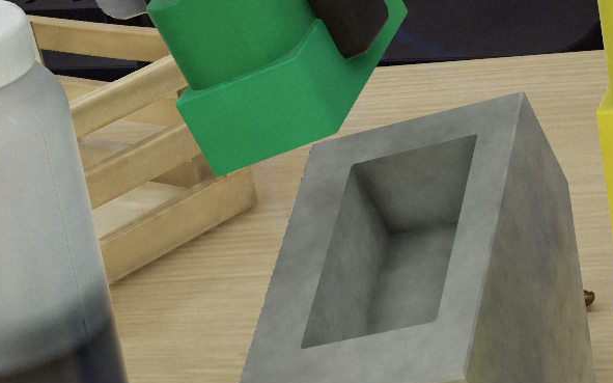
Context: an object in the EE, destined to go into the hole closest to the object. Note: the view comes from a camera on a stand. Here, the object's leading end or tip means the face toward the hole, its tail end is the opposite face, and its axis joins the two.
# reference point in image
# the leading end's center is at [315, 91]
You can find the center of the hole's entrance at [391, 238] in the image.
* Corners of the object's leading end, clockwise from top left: [296, 54], [408, 10], [336, 133], [214, 178]
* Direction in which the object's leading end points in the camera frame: [0.47, 0.82, 0.32]
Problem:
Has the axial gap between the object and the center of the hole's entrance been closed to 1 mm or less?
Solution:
No
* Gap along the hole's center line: 35 mm
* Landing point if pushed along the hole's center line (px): [377, 205]
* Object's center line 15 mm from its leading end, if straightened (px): [286, 39]
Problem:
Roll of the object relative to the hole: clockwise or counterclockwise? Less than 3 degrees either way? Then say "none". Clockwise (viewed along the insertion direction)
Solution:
none
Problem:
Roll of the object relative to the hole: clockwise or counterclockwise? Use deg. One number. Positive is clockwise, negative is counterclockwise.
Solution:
0
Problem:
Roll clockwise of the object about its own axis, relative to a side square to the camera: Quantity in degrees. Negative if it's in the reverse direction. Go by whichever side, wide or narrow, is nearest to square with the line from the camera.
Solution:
27
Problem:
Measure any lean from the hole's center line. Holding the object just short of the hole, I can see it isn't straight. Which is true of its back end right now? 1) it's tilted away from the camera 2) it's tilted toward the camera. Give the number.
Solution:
1
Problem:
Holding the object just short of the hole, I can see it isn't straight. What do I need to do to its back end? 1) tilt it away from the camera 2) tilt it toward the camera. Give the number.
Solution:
2
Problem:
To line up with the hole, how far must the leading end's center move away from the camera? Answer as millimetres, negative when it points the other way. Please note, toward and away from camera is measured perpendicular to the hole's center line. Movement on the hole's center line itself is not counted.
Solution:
-15
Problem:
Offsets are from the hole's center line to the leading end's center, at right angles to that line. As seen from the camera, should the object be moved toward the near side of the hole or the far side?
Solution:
near
